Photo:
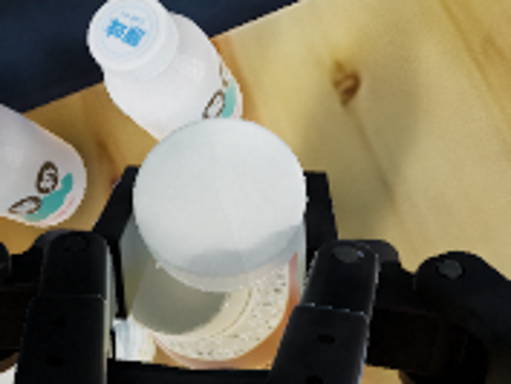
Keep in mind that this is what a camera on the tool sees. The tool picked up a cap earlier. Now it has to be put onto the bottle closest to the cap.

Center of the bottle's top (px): (173, 276)
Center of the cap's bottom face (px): (223, 214)
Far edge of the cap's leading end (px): (151, 186)
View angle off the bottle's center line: 18°
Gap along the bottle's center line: 10.1 mm
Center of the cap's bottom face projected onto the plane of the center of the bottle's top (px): (233, 220)
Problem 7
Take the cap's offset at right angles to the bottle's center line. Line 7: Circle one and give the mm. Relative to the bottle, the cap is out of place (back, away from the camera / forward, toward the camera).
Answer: Forward, toward the camera, 9.3 mm
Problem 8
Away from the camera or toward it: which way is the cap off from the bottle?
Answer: toward
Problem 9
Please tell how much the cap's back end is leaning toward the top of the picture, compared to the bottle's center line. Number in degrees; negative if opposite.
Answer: 12
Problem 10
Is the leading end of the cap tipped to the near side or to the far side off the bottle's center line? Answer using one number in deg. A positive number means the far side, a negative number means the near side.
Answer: 5
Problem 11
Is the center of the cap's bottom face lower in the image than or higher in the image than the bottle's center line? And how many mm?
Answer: Higher, 19.1 mm
